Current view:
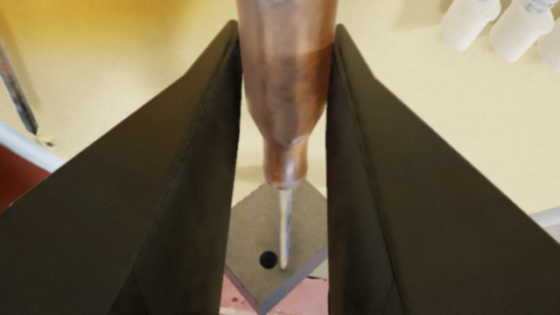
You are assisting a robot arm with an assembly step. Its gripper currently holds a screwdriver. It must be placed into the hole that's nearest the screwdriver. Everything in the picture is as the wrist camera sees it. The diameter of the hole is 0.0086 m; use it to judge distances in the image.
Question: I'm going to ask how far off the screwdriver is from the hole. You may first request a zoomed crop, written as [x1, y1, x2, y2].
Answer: [220, 215, 320, 315]
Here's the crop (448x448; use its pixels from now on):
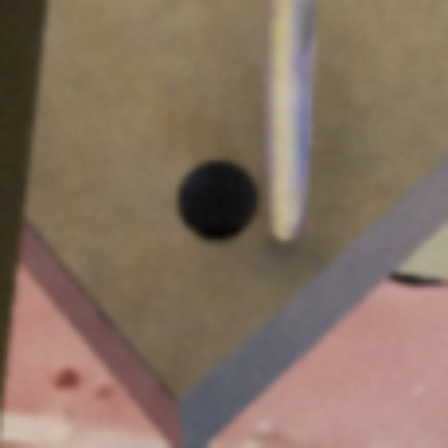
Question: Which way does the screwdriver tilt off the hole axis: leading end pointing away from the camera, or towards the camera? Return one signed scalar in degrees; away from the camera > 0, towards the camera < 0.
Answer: -3
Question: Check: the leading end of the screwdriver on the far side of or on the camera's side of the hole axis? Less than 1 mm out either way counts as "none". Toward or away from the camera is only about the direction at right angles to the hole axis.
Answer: camera's side
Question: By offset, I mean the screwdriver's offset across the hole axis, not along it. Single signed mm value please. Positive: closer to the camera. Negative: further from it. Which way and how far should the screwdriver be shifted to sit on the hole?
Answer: -3
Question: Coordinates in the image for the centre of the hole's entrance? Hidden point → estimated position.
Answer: [217, 199]
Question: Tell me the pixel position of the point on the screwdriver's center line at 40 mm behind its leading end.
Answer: [289, 40]
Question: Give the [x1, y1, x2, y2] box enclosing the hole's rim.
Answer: [177, 160, 257, 239]
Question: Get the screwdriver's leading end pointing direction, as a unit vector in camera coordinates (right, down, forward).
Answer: [0.00, 0.60, 0.80]
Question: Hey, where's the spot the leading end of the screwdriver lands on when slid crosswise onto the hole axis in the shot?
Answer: [217, 194]
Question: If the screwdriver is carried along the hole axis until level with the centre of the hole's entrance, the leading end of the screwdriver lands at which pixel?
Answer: [286, 226]
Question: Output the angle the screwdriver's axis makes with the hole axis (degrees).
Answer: 3°
